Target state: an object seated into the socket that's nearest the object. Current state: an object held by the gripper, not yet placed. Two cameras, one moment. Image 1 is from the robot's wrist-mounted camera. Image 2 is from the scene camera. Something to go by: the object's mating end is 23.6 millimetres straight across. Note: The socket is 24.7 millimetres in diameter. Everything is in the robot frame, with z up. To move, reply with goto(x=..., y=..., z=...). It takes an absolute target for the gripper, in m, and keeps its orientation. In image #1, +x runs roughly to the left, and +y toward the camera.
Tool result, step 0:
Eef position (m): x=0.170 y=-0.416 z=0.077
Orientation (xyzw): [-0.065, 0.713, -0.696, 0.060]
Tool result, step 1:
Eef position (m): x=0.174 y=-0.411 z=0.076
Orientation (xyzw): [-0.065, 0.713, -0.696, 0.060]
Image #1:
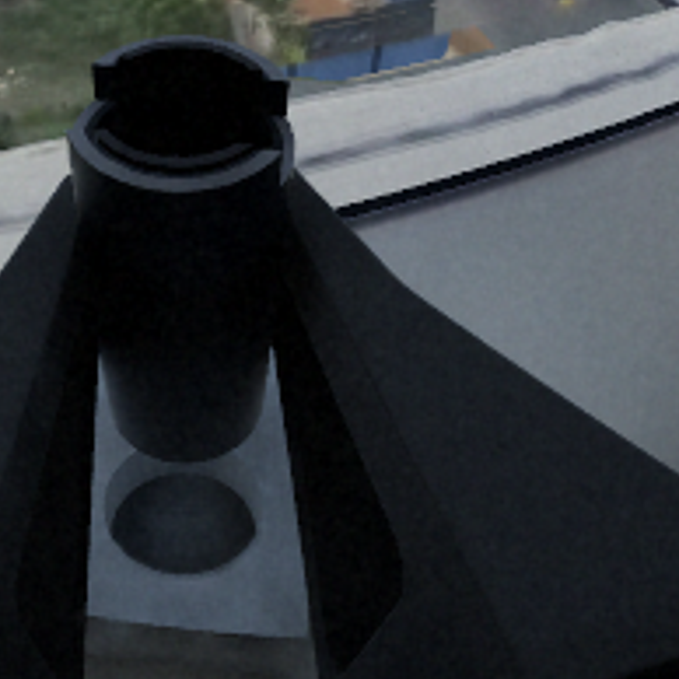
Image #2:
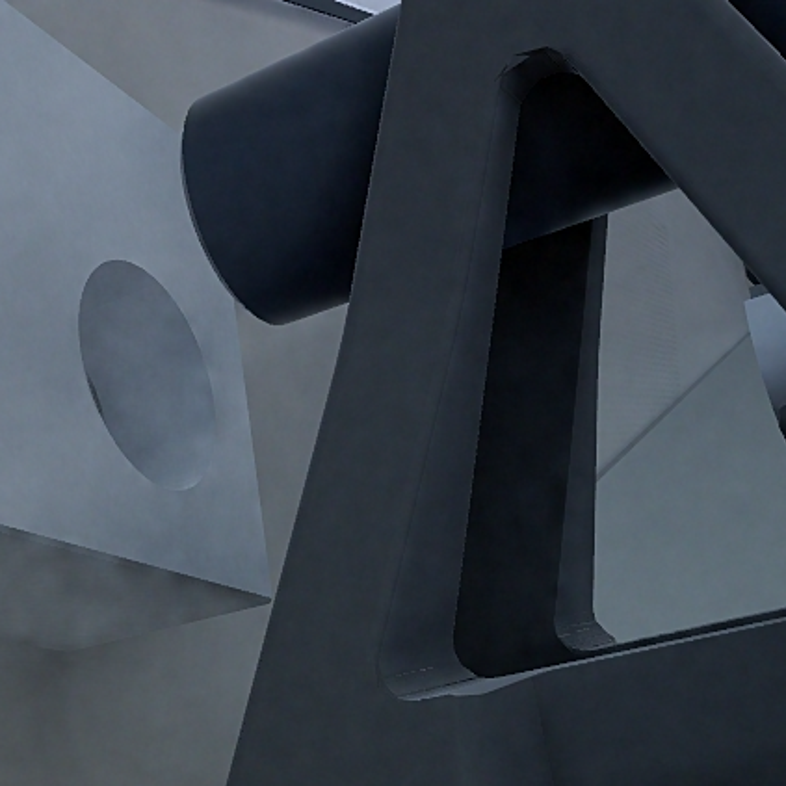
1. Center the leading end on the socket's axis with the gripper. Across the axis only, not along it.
goto(x=0.173, y=-0.398, z=0.076)
